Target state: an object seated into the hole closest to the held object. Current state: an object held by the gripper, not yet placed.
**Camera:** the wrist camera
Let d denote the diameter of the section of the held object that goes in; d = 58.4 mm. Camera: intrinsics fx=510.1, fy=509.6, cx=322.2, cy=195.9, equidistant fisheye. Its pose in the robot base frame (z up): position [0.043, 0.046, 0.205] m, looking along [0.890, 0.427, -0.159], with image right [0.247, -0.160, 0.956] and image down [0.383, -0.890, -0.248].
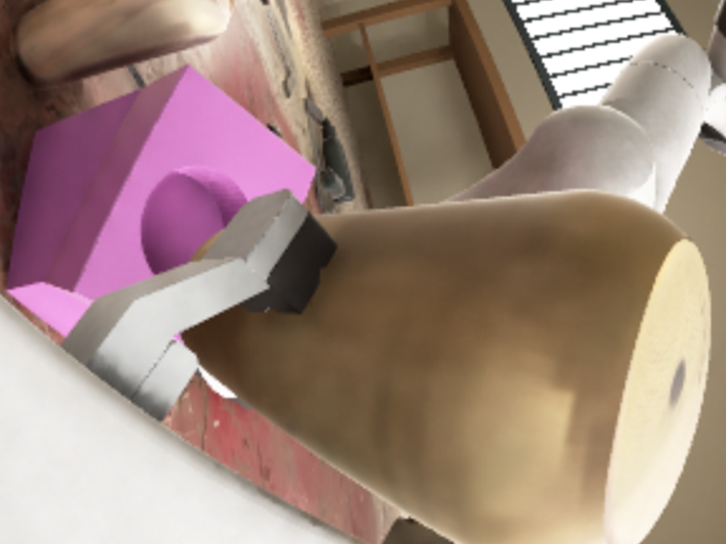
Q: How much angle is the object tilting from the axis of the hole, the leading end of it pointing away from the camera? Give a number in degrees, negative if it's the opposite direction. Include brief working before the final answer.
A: Leading end at [255, 305]
50 mm back along its center line: [345, 330]
If it were straight, that would be at [371, 322]
The difference has a component of 23.5 px closer to the camera
At about 2.51 px/mm, that's 23.5 / 2.51 = 9.4 mm
Its rear end leans asin(9.4 / 50) = 11° that way, so its leading end points farther from the camera
Answer: 11
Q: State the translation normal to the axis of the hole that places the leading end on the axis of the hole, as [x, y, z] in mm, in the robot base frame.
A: [10.5, 26.2, 17.8]
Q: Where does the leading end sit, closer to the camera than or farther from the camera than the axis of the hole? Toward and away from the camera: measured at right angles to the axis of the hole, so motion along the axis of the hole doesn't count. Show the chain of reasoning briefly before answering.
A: Leading end at [255, 305], hole at [201, 232]
Gap along the axis ≈ 69.4 mm
Pushed straight in, it lands at [160, 288]
Its miss has a component of 37.5 px closer to the camera
Scale that way ≈ 1.89 px/mm
Offset = 37.5 / 1.89 = 19.8 mm
Answer: closer
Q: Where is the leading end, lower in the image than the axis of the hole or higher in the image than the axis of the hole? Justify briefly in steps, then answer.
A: Leading end at [255, 305], hole at [201, 232]
Gap along the axis ≈ 69.4 mm
Pushed straight in, it lands at [160, 288]
Its miss has a component of 58.8 px down in the image
Scale that way ≈ 2.19 px/mm
Offset = 58.8 / 2.19 = 26.8 mm
Answer: lower
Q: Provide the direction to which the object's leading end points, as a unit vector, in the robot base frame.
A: [0.61, 0.40, -0.68]
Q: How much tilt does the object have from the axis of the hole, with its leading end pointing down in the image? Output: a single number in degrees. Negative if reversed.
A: -2
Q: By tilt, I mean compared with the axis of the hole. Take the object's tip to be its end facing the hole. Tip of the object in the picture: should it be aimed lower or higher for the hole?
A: lower
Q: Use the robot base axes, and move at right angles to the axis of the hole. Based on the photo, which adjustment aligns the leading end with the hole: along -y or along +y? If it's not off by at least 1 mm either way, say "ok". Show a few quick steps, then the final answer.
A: Move down in the image ≈ -26.8 mm, along [0.24, -0.93, -0.28]
Move farther from the camera ≈ 19.8 mm, along [0.85, 0.06, 0.52]
y: -26.8 × -0.93 + 19.8 × 0.06 = 26.1 mm
Answer: +y
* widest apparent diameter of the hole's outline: 134 px
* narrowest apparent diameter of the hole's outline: 113 px
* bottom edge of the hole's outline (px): [197, 300]
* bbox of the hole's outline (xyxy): [140, 165, 254, 299]
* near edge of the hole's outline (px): [140, 225]
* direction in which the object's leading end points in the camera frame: [-0.57, 0.05, 0.82]
